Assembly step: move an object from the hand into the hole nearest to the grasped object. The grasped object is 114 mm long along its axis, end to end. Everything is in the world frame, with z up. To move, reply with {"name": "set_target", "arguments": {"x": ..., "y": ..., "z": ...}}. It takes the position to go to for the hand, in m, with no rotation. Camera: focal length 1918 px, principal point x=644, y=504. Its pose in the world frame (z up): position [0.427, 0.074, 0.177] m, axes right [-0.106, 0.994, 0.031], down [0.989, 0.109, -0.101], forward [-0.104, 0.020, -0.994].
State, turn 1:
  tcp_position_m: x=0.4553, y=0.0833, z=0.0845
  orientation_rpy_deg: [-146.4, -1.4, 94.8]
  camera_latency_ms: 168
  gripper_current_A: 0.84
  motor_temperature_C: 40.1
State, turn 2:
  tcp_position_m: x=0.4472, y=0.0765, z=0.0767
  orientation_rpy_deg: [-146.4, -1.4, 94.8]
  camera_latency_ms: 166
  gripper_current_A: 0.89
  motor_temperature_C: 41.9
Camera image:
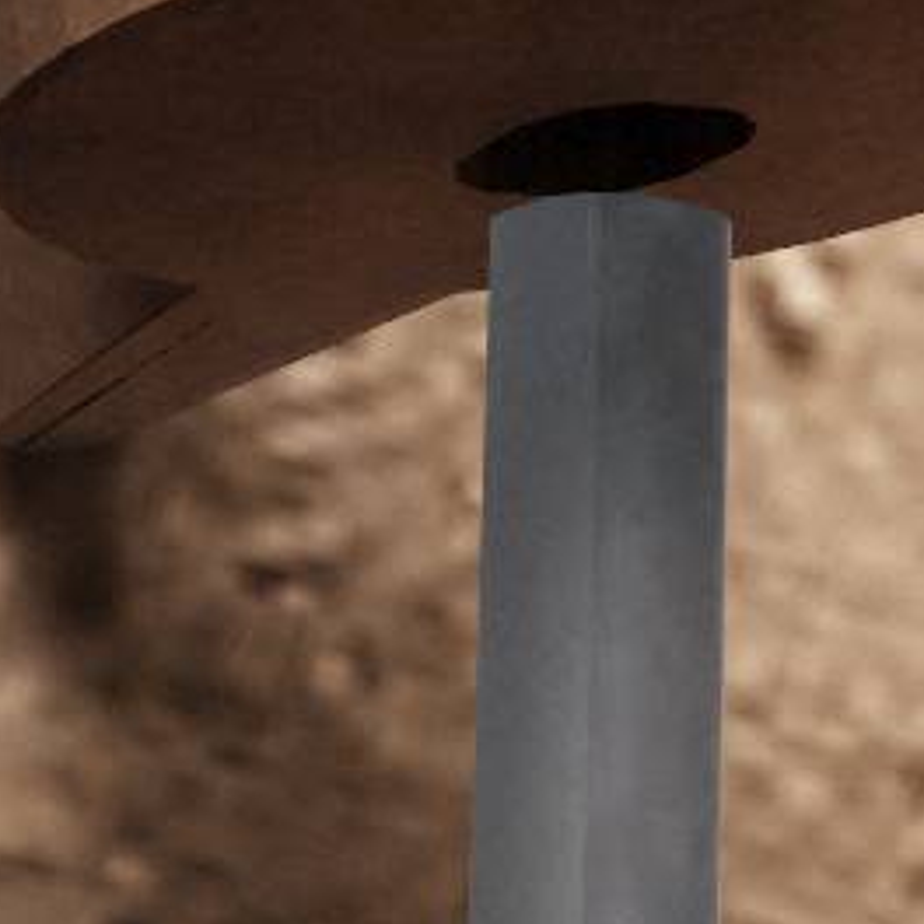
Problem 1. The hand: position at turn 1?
x=0.4553, y=0.0833, z=0.0845
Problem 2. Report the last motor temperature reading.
41.9 C
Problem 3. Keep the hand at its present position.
{"name": "set_target", "arguments": {"x": 0.4472, "y": 0.0765, "z": 0.0767}}
